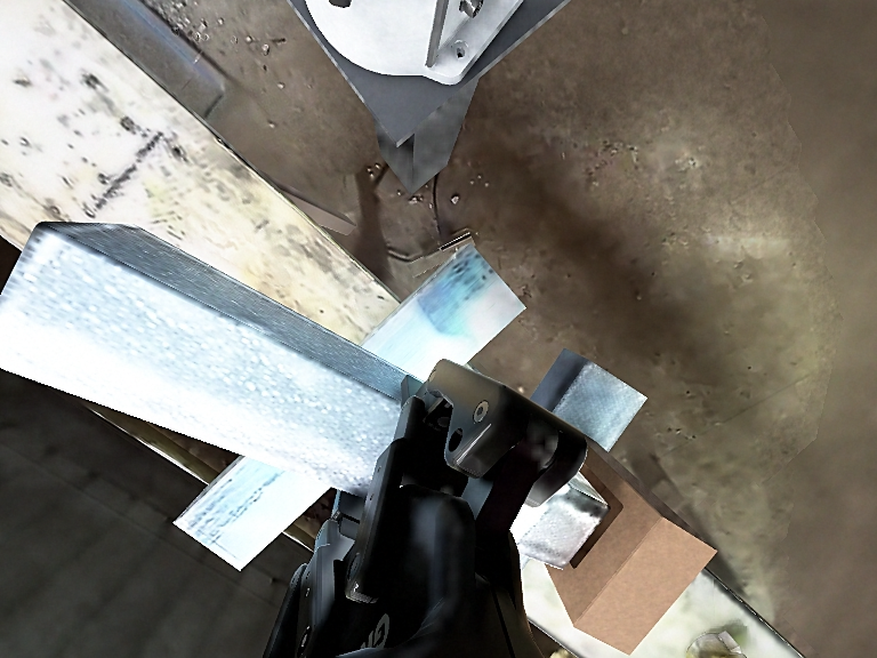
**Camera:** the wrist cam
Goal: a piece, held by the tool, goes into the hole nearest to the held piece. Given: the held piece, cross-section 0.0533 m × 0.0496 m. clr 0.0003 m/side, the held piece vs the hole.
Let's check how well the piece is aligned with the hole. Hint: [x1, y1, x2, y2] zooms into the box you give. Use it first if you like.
[320, 228, 750, 658]
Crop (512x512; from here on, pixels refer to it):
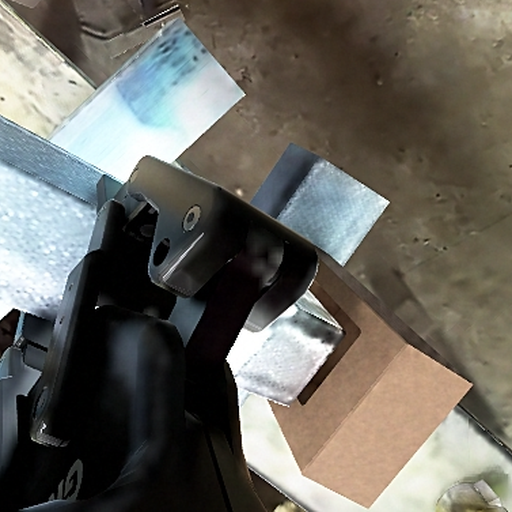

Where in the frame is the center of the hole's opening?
(308, 336)

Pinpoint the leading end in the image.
(289, 334)

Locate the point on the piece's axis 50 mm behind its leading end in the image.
(229, 306)

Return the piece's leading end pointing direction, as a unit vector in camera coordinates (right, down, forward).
[0.80, 0.50, 0.35]

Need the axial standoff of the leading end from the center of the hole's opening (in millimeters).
14.5 mm

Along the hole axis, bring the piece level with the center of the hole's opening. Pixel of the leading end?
(307, 344)

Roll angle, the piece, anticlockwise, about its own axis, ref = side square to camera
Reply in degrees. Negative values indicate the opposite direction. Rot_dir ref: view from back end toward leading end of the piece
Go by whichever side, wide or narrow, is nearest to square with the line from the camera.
-27

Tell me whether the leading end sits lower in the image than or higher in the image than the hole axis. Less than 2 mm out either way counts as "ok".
lower

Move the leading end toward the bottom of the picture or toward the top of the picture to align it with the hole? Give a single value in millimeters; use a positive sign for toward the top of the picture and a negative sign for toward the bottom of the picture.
4.3

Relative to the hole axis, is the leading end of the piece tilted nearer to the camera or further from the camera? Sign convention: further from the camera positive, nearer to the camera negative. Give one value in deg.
9

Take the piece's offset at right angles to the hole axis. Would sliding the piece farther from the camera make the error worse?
No

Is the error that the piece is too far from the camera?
No

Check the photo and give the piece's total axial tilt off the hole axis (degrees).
10°
